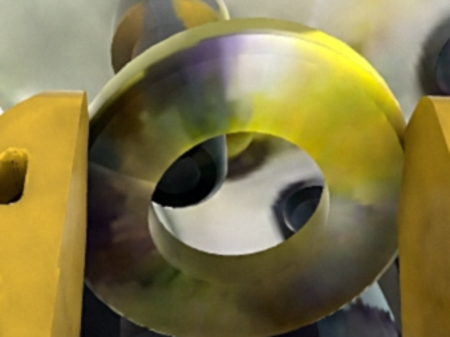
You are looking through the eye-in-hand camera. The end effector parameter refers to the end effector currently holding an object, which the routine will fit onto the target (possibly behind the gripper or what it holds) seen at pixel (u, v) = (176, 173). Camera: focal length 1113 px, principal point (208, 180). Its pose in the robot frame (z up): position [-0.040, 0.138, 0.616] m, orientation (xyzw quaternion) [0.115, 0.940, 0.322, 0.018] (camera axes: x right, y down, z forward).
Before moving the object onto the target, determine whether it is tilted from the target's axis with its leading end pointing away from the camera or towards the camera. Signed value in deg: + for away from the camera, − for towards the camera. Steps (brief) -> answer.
If it were straight, the object would be seen about 38° from end-on
It's seen about 32° from end-on
Its tail end leans 38 - 32 = 6° towards the camera, so its leading end points away from the camera
Final answer: 6
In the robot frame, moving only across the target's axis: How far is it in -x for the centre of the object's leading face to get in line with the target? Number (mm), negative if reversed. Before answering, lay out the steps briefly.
Move right ≈ -5.8 mm, along [-0.98, 0.18, 0.00]
Move away from the camera ≈ 1.8 mm, along [0.18, 0.98, 0.00]
x: -5.8 × -0.98 + 1.8 × 0.18 = 6.0 mm
Final answer: -6.0
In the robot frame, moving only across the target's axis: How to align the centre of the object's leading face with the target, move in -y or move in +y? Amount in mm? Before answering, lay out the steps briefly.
Move right ≈ -5.8 mm, along [-0.98, 0.18, 0.00]
Move away from the camera ≈ 1.8 mm, along [0.18, 0.98, 0.00]
y: -5.8 × 0.18 + 1.8 × 0.98 = 0.7 mm
Final answer: +y, 0.7 mm
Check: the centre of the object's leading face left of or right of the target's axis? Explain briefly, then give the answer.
Leading end at (233, 180), target at (176, 173)
Gap along the axis ≈ 4.1 mm
Pushed straight on, it lands at (231, 157)
Its miss has a component of 55.1 px right
Scale that way ≈ 9.46 px/mm
Offset = 55.1 / 9.46 = 5.8 mm
Final answer: right
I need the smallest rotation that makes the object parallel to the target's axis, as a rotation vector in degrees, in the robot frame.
[-6, 1, 0]
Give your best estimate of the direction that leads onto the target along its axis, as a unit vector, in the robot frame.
[0.00, 0.00, -1.00]
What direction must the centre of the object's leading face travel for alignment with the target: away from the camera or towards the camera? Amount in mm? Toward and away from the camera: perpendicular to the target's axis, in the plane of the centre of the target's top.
away, 1.8 mm
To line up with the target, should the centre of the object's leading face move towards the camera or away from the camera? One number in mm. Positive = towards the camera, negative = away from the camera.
-1.8
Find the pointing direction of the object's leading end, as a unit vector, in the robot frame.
[0.02, 0.10, -1.00]
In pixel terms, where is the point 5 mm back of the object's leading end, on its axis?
(236, 207)
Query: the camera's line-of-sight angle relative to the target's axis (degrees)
37°
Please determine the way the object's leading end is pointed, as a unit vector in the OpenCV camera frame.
[-0.04, -0.53, 0.85]
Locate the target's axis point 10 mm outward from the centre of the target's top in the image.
(178, 234)
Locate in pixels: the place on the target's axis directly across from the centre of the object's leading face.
(177, 198)
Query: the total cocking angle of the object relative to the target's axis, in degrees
6°
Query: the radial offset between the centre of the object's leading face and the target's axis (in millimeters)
6.1 mm
